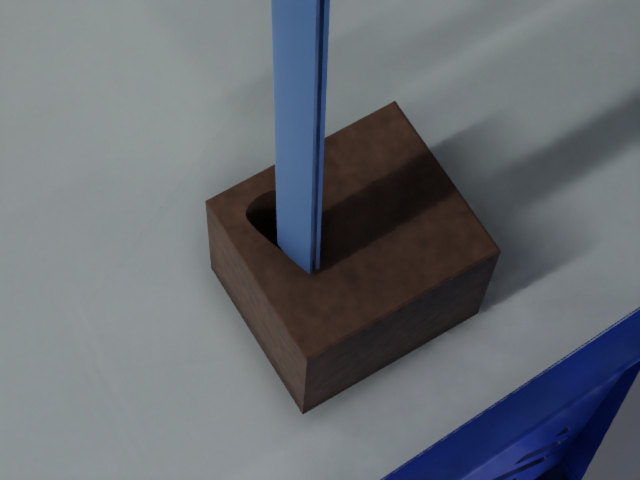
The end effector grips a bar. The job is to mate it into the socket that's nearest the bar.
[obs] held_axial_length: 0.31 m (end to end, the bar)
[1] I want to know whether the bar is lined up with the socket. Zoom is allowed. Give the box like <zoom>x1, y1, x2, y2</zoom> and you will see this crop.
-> <zoom>210, 150, 410, 350</zoom>
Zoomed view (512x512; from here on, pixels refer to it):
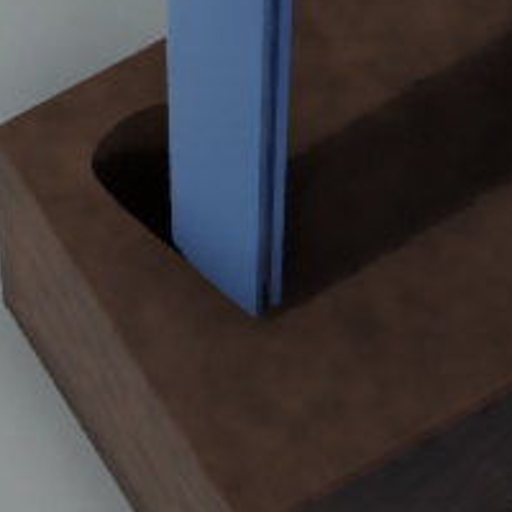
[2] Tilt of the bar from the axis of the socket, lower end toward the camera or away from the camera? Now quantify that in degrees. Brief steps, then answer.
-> Lower end at [231, 255]
30 mm back along its center line: [232, 112]
If it were straight, that would be at [239, 116]
The difference has a component of 3.3 px away from the camera
At about 10.76 px/mm, that's 3.3 / 10.76 = 0.3 mm
Its top leans asin(0.3 / 30) = 1° that way, so its lower end points toward the camera
=> 1 degree toward
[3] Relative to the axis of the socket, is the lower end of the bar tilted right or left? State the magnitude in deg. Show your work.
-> Lower end at [231, 255]
30 mm back along its center line: [232, 112]
If it were straight, that would be at [239, 116]
The difference has a component of 6.8 px left
At about 11.89 px/mm, that's 6.8 / 11.89 = 0.6 mm
Its top leans asin(0.6 / 30) = 1° that way, so its lower end points right
=> 1 degree right
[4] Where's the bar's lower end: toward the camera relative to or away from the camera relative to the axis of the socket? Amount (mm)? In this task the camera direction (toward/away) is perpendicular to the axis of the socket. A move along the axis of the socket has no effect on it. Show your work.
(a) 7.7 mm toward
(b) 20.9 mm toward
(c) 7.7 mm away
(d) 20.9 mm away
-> Lower end at [231, 255], socket at [182, 188]
Gap along the axis ≈ 2.6 mm
Pushed straight in, it lands at [230, 266]
Its miss has a component of 76.2 px toward the camera
Scale that way ≈ 9.93 px/mm
Offset = 76.2 / 9.93 = 7.7 mm
=> a
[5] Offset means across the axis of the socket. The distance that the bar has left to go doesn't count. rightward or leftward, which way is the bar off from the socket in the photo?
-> rightward
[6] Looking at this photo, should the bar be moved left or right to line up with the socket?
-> It should be moved left.
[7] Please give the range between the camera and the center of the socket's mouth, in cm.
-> 35.3 cm
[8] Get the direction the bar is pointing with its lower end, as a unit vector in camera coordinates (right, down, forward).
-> [-0.02, 0.41, 0.91]
